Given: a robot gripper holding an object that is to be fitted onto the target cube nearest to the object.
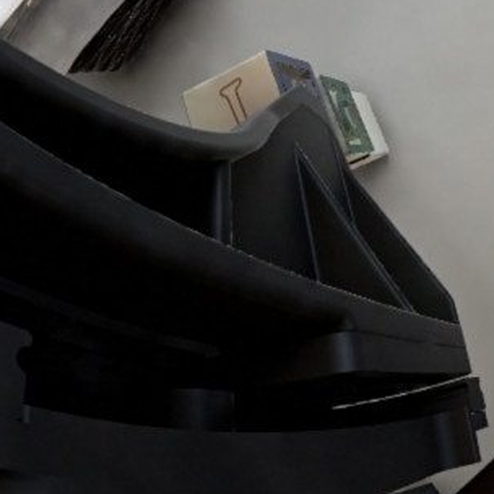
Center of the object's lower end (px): (285, 123)
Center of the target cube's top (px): (296, 130)
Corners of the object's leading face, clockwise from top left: (235, 99), (309, 62), (342, 148), (261, 181)
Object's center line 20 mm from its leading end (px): (253, 122)
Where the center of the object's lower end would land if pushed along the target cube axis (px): (298, 124)
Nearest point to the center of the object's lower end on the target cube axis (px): (283, 130)
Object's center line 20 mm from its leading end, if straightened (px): (255, 121)
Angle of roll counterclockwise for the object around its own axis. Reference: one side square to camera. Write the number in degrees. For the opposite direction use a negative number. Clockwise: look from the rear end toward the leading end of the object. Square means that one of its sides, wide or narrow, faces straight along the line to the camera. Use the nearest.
23.6
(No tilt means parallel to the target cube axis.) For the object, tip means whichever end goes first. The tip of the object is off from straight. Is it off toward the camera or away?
toward
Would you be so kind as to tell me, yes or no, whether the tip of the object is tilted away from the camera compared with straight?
No
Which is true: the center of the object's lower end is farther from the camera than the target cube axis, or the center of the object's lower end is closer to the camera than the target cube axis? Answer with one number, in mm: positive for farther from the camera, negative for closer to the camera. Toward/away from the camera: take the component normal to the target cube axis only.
-0.8
